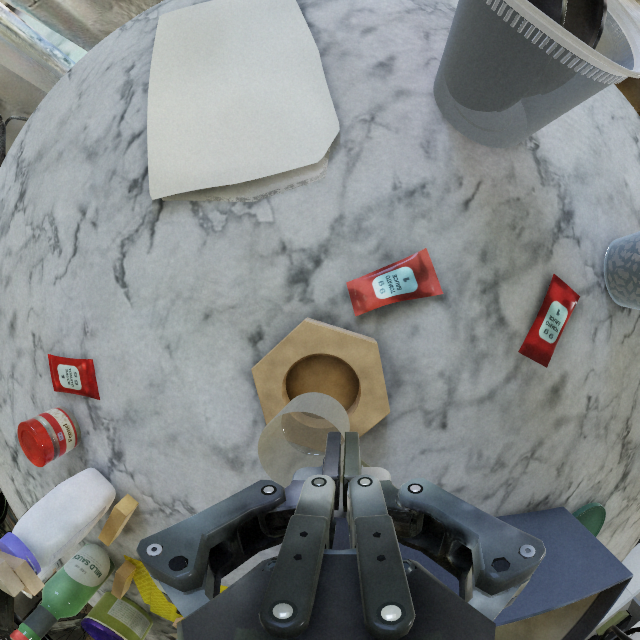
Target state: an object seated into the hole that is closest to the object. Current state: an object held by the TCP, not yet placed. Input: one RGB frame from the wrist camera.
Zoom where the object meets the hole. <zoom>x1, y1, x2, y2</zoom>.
<zoom>190, 340, 410, 560</zoom>
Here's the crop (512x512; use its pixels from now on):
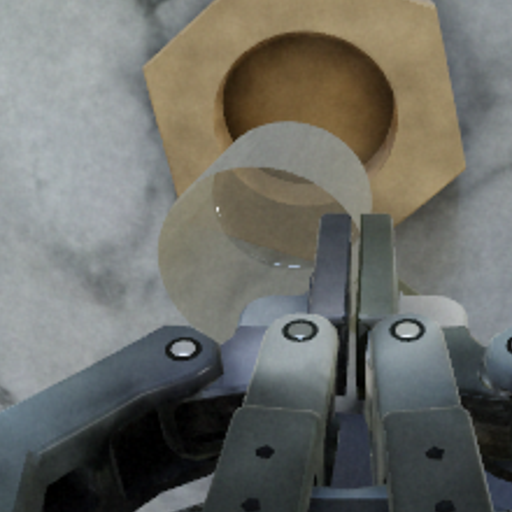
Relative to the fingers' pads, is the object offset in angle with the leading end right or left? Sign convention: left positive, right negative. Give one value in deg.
-3.0
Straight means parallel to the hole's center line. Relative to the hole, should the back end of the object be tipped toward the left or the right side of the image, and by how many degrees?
Toward the right side, 4.9 degrees
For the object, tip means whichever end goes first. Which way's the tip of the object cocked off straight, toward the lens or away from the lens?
Away
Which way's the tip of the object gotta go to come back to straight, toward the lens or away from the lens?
Toward
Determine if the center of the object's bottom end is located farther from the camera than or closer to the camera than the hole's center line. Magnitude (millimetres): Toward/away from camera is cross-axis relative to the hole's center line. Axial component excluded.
farther, 21.2 mm
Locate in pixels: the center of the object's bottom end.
x=291, y=196
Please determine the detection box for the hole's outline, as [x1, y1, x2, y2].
[213, 31, 397, 205]
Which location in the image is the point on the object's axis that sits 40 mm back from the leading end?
x=266, y=252
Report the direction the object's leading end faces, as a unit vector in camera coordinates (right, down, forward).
[0.13, 0.00, 0.99]
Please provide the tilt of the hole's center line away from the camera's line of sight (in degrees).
17.6°
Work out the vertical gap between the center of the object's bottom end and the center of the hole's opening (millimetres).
2.8 mm
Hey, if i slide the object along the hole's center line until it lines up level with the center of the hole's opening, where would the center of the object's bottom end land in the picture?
x=292, y=192
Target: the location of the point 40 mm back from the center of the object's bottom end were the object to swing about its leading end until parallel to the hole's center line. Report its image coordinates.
x=279, y=264
